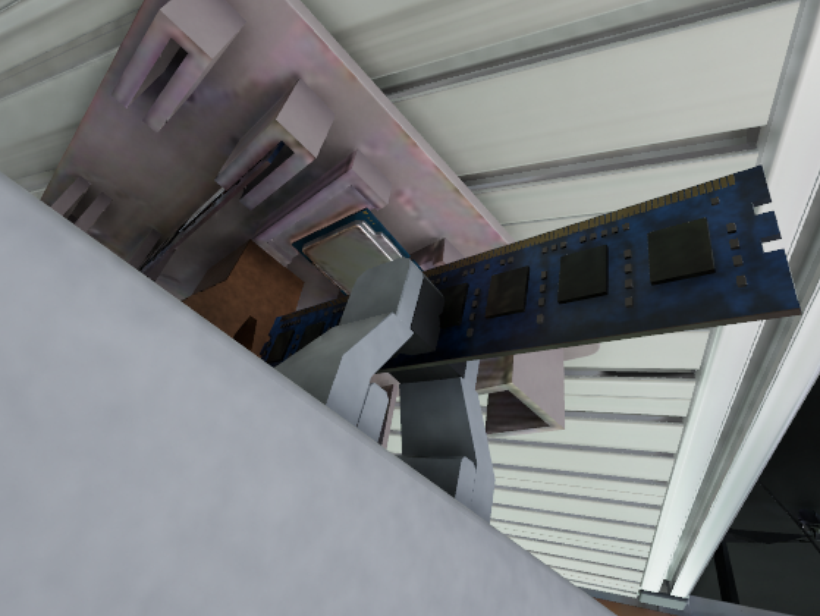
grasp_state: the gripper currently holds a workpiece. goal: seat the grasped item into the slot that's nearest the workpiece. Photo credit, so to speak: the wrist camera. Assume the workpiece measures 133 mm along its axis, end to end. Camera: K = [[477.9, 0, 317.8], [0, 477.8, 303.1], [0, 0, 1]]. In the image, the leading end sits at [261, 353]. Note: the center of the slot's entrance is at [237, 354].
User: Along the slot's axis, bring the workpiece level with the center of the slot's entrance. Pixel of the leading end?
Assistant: [232, 364]
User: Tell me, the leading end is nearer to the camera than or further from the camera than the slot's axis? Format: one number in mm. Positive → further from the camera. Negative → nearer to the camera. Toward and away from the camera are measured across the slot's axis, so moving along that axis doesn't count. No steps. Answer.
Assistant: -4
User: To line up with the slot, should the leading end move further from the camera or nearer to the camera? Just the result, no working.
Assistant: Further
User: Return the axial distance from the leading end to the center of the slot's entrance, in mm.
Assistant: 19
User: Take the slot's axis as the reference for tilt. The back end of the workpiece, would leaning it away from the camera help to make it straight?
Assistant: Yes
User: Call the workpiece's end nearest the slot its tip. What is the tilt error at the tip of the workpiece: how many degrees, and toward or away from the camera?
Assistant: 2° away from the camera
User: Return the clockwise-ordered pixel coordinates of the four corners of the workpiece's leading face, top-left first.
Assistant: [276, 317], [278, 320], [246, 391], [243, 389]
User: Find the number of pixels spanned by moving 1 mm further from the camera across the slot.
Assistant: 2.2
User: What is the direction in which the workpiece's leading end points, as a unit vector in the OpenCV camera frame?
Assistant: [-0.66, 0.21, 0.72]
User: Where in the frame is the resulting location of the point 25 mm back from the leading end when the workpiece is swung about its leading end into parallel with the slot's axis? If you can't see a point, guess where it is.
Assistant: [307, 334]
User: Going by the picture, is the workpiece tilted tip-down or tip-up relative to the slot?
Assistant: tip-up
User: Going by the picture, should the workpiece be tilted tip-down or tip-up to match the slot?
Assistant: tip-down
